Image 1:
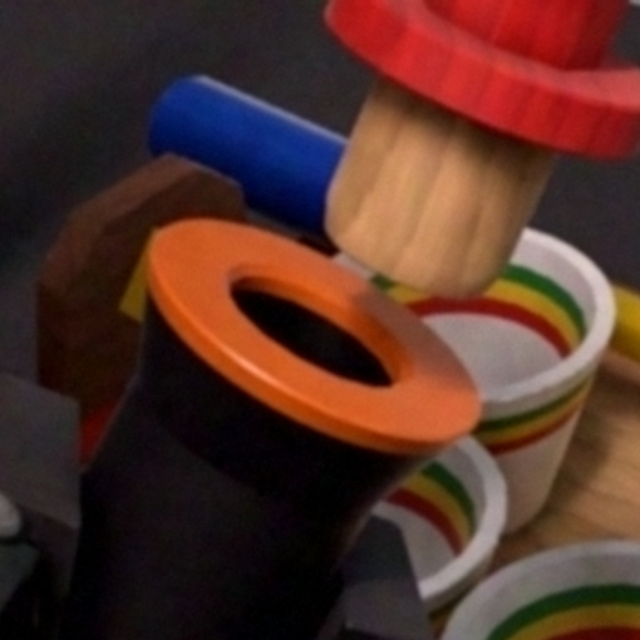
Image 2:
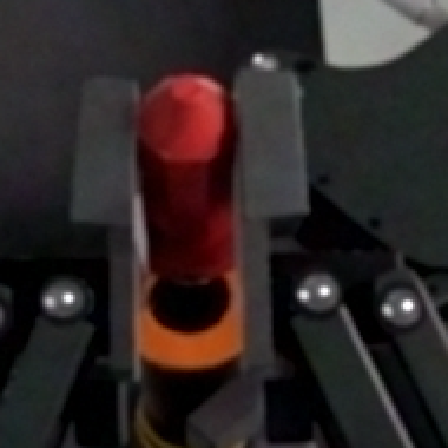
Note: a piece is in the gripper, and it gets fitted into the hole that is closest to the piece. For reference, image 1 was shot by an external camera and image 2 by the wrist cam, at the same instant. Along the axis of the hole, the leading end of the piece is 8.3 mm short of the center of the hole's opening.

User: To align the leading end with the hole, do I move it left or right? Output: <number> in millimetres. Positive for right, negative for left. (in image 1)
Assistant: -3.1
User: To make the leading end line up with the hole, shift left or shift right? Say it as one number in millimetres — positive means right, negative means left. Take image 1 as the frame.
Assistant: -3.1
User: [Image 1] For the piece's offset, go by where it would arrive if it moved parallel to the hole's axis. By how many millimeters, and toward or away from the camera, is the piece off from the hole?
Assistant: 2.2 mm toward the camera.
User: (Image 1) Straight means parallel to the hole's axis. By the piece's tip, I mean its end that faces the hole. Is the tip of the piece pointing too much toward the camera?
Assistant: Yes
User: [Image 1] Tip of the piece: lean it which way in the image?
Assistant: Left
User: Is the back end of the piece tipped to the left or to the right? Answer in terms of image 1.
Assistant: left
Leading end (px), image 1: (404, 260)
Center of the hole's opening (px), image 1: (320, 324)
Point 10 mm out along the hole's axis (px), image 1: (383, 211)
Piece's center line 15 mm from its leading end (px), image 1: (488, 69)
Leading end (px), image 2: (189, 252)
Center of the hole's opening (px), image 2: (186, 296)
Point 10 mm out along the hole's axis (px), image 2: (185, 266)
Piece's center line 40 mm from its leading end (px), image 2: (187, 114)
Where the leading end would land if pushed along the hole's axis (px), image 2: (190, 278)
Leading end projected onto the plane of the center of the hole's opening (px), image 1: (350, 354)
